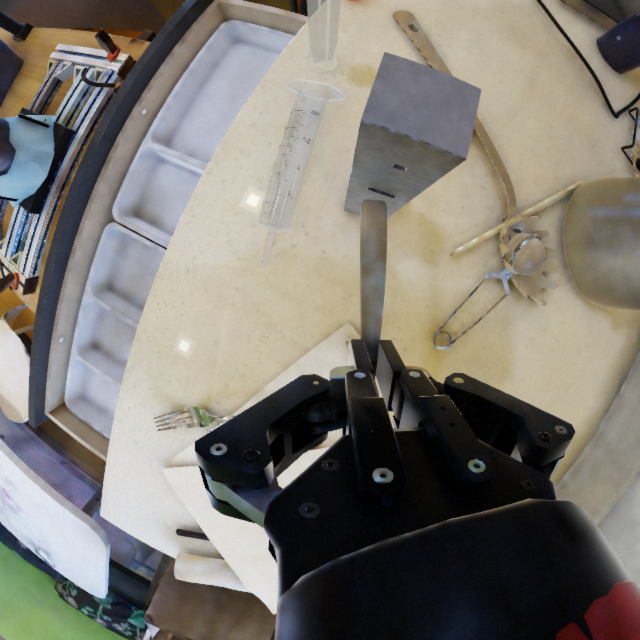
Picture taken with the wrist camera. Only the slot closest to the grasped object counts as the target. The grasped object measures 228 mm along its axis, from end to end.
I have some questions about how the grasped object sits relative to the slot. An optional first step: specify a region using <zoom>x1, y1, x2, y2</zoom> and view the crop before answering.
<zoom>290, 130, 450, 290</zoom>
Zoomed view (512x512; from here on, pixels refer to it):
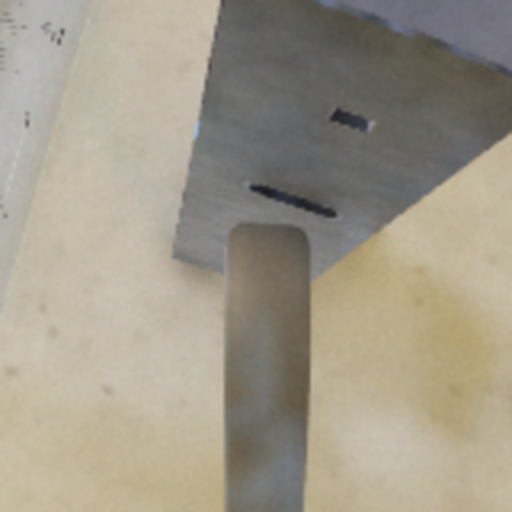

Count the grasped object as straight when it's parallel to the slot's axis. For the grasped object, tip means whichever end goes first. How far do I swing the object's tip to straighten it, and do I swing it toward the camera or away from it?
5°, toward the camera

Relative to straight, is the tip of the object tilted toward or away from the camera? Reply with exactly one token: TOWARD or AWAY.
AWAY

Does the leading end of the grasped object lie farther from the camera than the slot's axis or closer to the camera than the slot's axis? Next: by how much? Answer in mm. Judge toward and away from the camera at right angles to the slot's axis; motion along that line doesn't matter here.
Unclear from this view: somewhere between 11.0 mm closer and 0.0 mm. A closer look or another angle would help.

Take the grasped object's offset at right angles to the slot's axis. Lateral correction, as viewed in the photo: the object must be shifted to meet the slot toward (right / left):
Right

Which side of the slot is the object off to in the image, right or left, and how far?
Left, 3.0 mm

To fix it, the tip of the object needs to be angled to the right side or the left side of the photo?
It needs to be angled to the right side.
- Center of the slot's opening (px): [293, 201]
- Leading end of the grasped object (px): [268, 224]
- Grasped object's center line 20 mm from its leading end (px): [267, 336]
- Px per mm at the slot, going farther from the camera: 1.3
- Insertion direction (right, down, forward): [0.30, -0.93, -0.20]
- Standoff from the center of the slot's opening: 7.4 mm
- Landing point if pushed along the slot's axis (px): [280, 185]
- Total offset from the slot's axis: 8.4 mm
